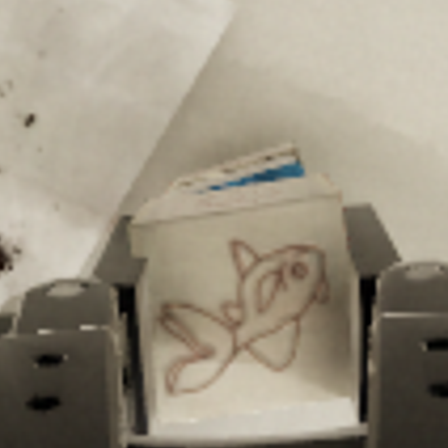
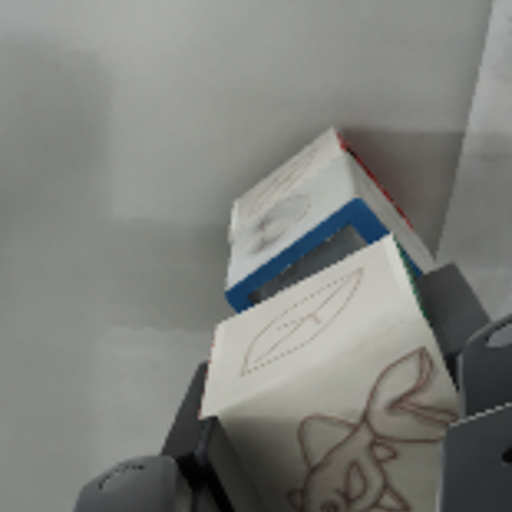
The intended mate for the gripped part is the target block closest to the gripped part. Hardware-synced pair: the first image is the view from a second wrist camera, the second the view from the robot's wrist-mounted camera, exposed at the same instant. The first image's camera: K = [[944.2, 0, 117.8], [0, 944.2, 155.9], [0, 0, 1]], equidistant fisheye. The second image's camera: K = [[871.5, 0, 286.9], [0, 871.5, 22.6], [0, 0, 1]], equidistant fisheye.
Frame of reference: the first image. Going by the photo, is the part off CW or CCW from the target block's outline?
It's off 8° CW.

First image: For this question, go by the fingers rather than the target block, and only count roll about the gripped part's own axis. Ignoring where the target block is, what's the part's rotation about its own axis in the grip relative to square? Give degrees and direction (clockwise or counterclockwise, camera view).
6° counterclockwise

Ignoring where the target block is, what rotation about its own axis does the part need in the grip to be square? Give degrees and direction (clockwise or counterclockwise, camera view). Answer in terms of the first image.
6° clockwise
